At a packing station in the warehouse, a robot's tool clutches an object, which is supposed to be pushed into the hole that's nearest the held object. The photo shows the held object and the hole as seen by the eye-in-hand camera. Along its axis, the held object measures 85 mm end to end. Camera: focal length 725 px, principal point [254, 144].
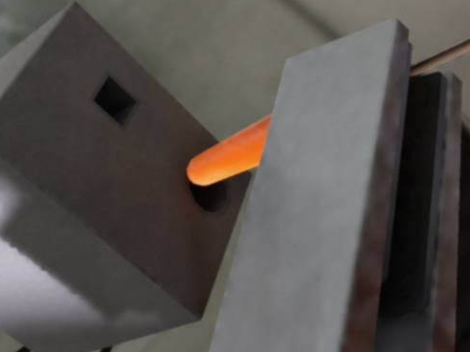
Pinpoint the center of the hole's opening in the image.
[208, 187]
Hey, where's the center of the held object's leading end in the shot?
[195, 173]
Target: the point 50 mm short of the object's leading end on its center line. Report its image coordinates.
[381, 85]
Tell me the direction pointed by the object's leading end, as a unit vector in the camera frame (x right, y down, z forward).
[-0.73, 0.35, 0.59]
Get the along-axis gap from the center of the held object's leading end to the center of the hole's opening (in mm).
1.8 mm
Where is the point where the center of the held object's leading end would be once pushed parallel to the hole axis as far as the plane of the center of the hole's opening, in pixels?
[189, 176]
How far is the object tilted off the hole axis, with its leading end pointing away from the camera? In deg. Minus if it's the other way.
0
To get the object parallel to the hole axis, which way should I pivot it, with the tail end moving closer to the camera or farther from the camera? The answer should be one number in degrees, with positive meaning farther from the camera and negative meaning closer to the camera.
0
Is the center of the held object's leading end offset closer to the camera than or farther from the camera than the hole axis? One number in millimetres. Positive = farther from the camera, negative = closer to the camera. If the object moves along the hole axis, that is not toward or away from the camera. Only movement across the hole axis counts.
-4.2
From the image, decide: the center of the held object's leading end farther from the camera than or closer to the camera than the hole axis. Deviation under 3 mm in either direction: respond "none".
Closer
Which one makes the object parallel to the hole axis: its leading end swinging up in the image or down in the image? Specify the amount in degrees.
0 degrees
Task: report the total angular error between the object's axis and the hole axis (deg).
0 degrees
